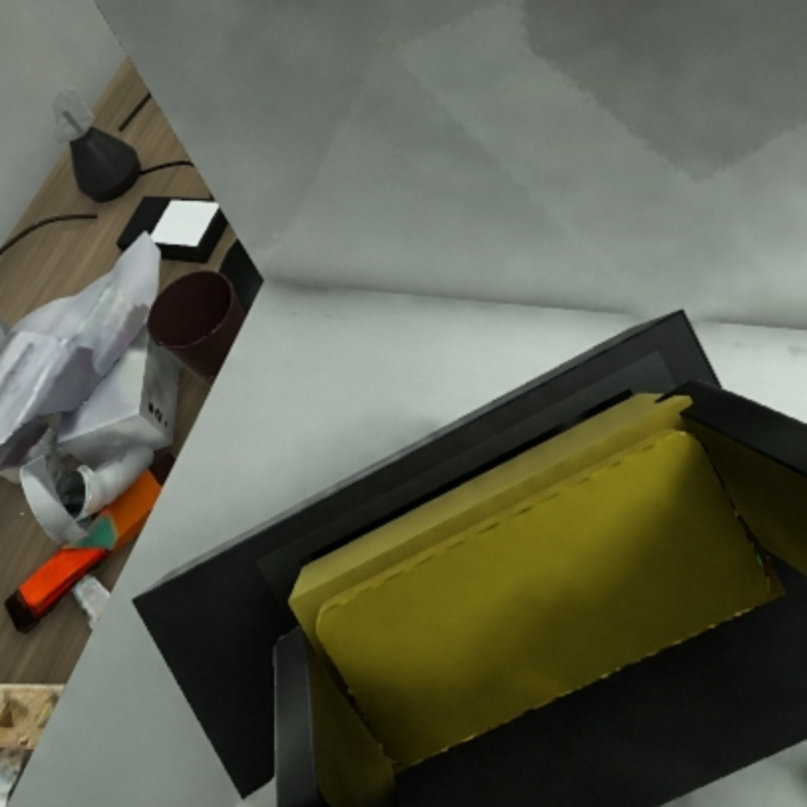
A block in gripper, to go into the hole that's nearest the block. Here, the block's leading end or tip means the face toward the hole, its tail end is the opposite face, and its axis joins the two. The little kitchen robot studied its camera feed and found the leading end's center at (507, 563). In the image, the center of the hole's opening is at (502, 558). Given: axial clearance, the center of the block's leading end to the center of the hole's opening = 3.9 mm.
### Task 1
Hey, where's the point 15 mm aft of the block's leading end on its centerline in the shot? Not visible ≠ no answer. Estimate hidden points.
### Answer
(524, 589)

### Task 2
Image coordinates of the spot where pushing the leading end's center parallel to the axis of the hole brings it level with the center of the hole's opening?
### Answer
(503, 558)

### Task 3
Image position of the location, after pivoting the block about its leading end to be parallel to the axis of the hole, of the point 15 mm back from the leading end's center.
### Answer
(525, 583)

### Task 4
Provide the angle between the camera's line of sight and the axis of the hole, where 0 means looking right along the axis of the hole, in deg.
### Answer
15

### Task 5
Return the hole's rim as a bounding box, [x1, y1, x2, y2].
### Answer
[298, 388, 715, 718]

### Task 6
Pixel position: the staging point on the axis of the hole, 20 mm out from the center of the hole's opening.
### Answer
(526, 584)

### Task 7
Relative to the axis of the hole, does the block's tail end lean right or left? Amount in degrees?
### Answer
1° left

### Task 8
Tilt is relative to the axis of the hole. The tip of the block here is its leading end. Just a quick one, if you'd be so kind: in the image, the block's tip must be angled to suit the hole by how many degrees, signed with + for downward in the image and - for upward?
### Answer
+4°

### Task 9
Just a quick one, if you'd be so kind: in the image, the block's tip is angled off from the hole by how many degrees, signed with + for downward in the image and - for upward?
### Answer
-4°

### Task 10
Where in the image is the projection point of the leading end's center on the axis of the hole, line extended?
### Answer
(506, 563)
